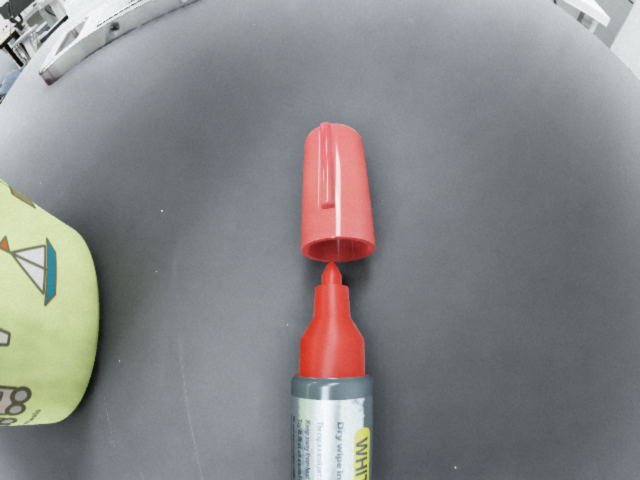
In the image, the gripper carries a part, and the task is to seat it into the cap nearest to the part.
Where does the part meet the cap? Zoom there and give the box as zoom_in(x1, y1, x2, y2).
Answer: zoom_in(230, 210, 440, 420)
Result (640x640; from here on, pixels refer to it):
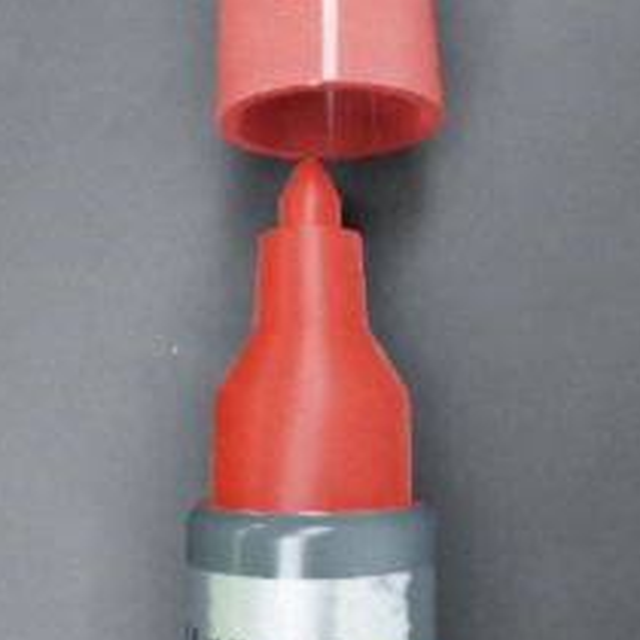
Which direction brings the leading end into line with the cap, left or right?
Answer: right
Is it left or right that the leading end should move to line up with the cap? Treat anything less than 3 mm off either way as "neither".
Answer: neither
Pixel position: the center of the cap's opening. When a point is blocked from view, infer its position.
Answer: [329, 126]
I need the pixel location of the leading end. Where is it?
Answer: [309, 158]
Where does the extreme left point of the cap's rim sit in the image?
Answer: [234, 129]
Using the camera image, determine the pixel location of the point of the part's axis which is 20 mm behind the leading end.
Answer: [311, 419]
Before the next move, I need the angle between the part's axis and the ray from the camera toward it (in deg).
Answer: 72.3
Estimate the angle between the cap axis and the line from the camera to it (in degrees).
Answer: 70.3
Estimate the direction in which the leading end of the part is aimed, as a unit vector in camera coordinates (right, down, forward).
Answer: [0.00, -0.93, 0.38]
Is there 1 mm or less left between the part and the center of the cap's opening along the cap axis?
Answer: no
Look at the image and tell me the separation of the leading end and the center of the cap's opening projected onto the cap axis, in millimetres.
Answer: 2.7
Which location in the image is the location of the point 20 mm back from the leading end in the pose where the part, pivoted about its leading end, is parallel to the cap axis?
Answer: [315, 418]
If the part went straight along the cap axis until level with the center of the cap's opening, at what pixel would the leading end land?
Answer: [308, 125]
